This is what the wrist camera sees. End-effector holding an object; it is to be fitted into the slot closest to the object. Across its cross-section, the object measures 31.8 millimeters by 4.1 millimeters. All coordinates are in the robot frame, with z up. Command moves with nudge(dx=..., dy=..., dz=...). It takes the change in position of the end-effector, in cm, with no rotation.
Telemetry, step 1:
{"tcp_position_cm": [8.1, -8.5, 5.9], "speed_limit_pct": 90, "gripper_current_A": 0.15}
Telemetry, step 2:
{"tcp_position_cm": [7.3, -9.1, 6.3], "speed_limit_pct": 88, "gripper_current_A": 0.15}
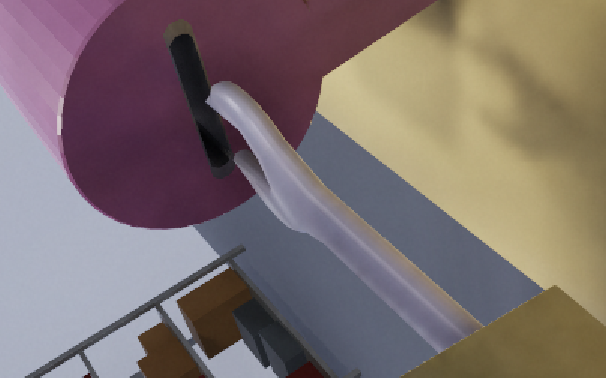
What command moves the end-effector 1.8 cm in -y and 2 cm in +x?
nudge(dx=2.0, dy=-1.8, dz=0.0)

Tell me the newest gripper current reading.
0.15 A
